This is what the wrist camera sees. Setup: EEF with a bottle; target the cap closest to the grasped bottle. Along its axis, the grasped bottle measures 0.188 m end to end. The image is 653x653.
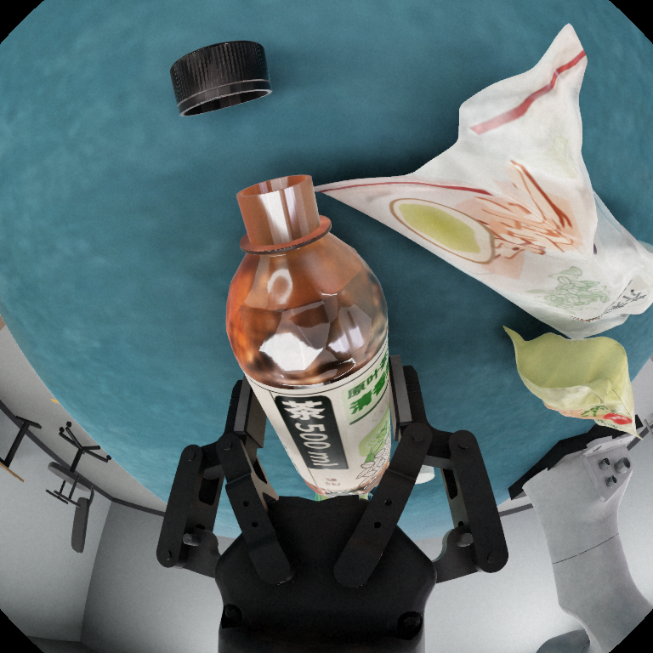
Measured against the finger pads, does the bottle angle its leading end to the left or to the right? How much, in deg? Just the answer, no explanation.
0°
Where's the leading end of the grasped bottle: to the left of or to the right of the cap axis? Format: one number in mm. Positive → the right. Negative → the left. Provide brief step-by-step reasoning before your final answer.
Leading end at [273, 184], cap at [225, 102]
Gap along the axis ≈ 31.0 mm
Pushed straight in, it lands at [254, 93]
Its miss has a component of 29.5 px to the right
Scale that way ≈ 3.28 px/mm
Offset = 29.5 / 3.28 = 9.0 mm
So: 9.0
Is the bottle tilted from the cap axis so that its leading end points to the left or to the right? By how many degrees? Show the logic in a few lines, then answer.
Leading end at [273, 184]
50 mm back along its center line: [304, 307]
If it were straight, that would be at [302, 307]
The difference has a component of 1.9 px to the right
At about 2.5 px/mm, that's 1.9 / 2.5 = 0.8 mm
Its tail end leans asin(0.8 / 50) = 1° that way, so its leading end points to the left
So: Left, 1°
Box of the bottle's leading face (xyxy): [236, 174, 311, 197]
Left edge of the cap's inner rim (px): [184, 115]
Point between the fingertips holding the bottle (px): [323, 373]
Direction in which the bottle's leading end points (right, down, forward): [-0.16, -0.76, -0.62]
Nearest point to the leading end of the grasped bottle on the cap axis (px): [246, 189]
